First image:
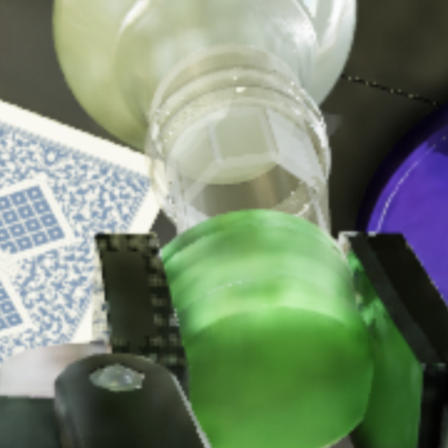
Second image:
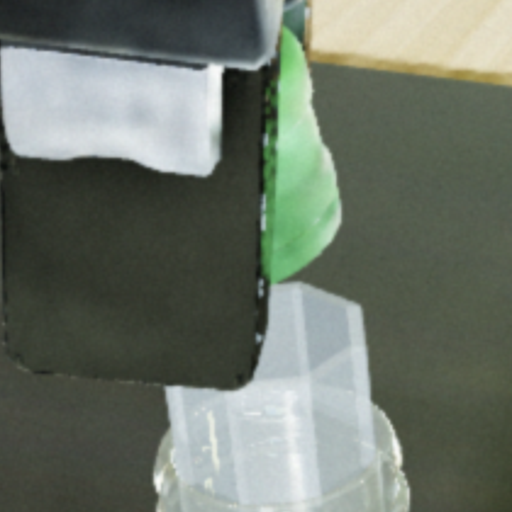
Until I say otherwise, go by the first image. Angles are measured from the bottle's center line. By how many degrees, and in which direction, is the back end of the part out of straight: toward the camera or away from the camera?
8°, away from the camera

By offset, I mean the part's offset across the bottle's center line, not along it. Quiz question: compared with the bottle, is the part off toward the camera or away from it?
Away from it

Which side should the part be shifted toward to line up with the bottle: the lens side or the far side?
the lens side

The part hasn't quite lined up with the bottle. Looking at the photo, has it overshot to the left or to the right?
It has overshot to the left.

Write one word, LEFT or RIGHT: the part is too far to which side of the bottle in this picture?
LEFT
